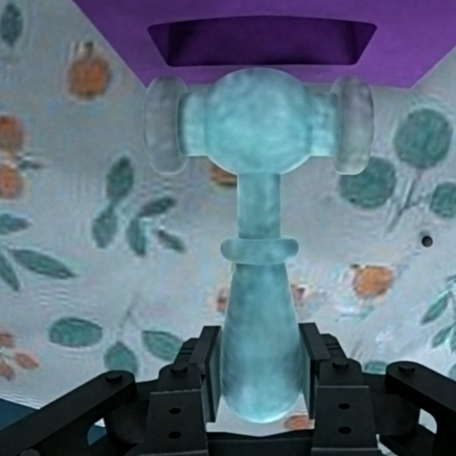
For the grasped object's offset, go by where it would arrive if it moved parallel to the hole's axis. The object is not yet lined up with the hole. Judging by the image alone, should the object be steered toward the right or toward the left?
Toward the right
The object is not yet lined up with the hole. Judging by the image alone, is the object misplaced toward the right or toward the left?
Toward the left
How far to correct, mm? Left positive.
-1 mm
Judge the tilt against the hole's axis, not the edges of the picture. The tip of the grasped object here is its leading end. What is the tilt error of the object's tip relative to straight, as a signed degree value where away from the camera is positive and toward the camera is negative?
-5°
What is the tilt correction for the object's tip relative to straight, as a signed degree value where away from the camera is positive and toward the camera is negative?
+5°
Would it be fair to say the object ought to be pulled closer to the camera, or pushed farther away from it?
pulled
